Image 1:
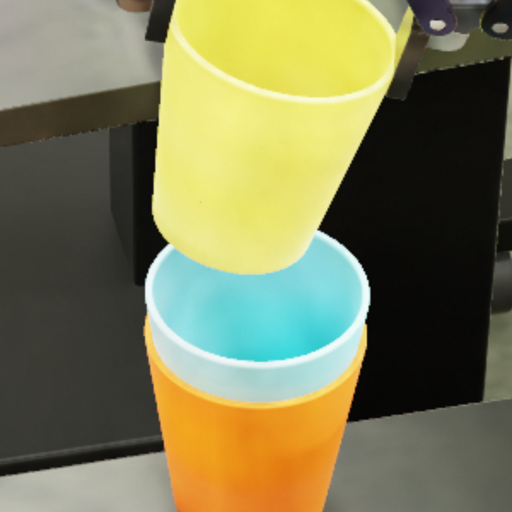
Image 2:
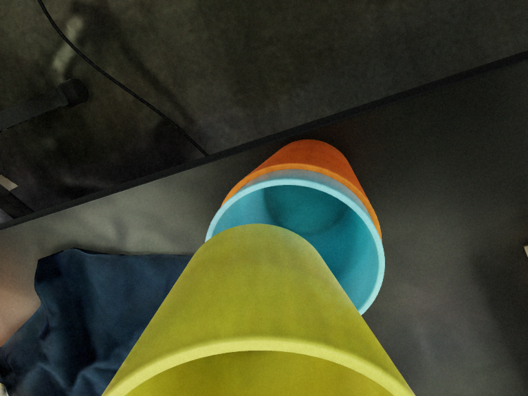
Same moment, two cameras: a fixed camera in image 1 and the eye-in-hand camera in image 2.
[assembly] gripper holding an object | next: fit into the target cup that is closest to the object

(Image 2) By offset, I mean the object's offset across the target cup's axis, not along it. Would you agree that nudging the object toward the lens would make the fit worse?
Yes

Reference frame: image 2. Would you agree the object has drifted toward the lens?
Yes

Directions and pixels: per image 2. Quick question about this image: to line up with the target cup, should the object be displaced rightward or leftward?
It should be displaced rightward.

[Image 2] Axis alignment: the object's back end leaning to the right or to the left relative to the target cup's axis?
right

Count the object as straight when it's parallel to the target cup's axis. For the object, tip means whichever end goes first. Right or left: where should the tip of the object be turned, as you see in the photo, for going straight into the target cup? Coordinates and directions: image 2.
right

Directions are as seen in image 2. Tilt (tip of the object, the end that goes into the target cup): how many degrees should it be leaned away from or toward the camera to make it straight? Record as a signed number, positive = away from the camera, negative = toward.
-6°
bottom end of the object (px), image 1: [230, 224]
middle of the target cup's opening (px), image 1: [257, 289]
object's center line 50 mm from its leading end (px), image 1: [262, 110]
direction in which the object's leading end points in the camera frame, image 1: [-0.21, 0.79, 0.57]
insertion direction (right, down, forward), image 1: [-0.02, 0.78, 0.62]
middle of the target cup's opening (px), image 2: [291, 264]
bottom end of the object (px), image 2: [257, 289]
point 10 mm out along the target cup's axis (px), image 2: [288, 277]
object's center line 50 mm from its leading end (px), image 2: [257, 382]
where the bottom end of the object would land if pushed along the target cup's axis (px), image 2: [267, 255]
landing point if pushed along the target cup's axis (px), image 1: [228, 280]

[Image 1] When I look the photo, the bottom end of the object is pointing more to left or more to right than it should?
left

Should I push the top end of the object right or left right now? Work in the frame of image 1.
Left
